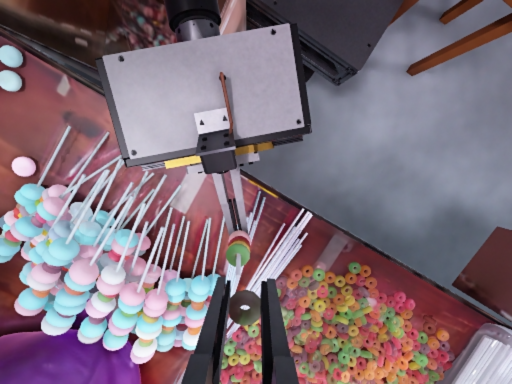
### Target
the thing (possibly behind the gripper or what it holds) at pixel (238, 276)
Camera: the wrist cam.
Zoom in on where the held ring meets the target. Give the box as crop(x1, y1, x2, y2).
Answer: crop(190, 230, 290, 330)
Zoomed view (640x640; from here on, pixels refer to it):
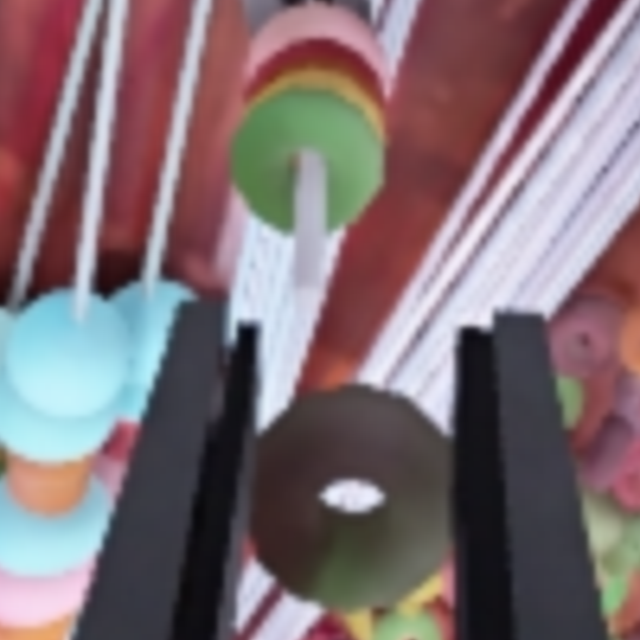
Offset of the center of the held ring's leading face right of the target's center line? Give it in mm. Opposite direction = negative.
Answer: 3.9
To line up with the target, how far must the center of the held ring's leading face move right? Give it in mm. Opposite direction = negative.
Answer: -3.9
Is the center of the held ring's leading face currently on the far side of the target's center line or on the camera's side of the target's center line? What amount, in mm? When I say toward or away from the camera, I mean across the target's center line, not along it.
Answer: far side, 3.0 mm
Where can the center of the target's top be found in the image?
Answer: (308, 300)
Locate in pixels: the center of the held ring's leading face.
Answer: (354, 466)
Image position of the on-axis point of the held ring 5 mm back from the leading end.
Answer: (352, 505)
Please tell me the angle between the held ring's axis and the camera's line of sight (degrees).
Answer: 35°
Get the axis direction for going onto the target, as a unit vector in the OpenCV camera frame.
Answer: [-0.07, -0.16, 0.99]
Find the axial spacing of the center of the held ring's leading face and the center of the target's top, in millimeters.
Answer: 22.6 mm
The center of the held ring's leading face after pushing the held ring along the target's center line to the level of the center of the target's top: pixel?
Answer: (348, 327)
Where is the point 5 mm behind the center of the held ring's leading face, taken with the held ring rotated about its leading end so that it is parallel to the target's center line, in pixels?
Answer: (356, 504)
